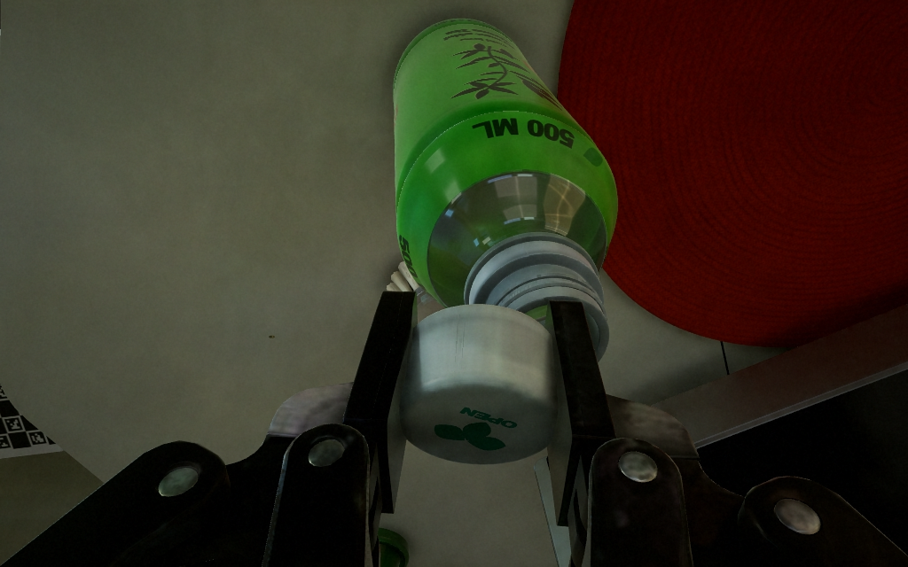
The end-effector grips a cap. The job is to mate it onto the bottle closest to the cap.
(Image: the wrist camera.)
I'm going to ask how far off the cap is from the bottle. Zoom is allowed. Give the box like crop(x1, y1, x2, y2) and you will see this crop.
crop(260, 97, 730, 567)
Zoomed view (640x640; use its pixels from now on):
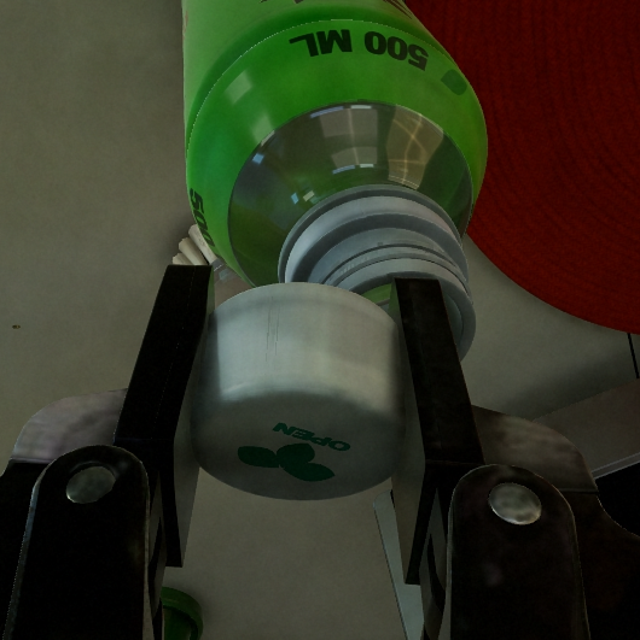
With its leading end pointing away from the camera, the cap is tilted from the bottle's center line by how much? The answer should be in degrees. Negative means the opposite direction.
-11
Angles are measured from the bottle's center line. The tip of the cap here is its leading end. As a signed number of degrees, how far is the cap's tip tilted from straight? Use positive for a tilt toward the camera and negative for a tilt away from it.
+11°
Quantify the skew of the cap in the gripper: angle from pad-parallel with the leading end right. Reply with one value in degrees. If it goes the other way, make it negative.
0
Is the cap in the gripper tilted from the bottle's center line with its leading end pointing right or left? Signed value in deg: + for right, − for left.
+11
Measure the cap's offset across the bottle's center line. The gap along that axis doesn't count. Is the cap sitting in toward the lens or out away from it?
in
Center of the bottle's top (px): [396, 338]
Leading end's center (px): [300, 346]
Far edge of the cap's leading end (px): [323, 402]
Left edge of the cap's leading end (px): [201, 356]
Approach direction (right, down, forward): [-0.09, -0.55, 0.83]
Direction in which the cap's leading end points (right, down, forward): [0.05, -0.72, 0.69]
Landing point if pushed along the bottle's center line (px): [295, 321]
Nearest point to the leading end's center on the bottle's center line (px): [404, 362]
